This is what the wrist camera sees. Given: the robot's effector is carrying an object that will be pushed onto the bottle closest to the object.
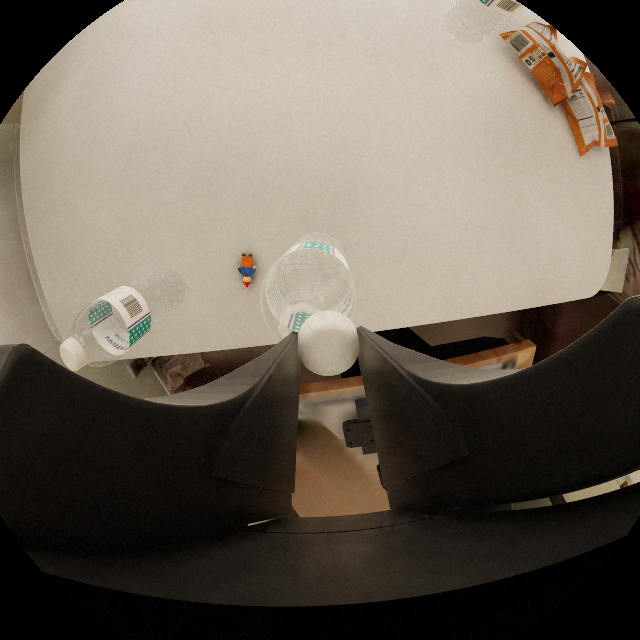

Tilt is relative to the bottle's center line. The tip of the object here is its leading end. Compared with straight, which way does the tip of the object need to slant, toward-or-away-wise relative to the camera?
Toward the camera

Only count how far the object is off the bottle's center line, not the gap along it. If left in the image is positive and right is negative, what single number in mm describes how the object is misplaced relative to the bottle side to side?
-13 mm
